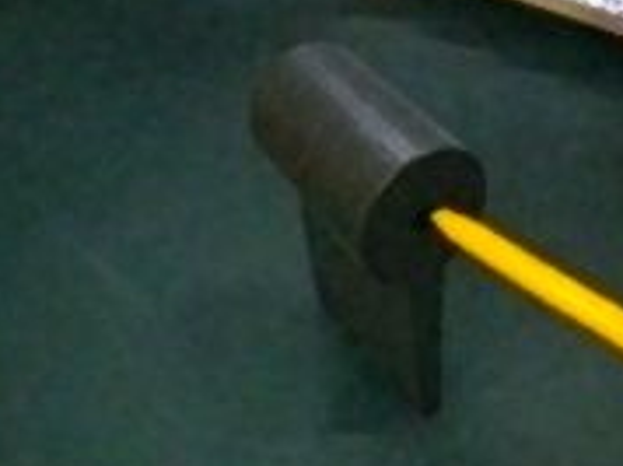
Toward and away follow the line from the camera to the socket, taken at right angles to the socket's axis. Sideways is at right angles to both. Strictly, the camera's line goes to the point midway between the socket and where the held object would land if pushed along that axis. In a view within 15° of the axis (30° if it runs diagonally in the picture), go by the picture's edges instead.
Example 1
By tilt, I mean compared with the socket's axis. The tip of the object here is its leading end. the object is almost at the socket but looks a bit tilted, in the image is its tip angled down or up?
its tip is angled down.

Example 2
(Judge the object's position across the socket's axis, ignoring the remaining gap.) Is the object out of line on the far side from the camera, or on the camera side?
On the camera side, 9.0 mm.

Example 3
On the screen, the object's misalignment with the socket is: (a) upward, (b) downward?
(a) upward

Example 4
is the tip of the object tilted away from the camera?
yes

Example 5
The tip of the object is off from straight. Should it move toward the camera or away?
toward

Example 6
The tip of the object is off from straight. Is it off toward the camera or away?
away
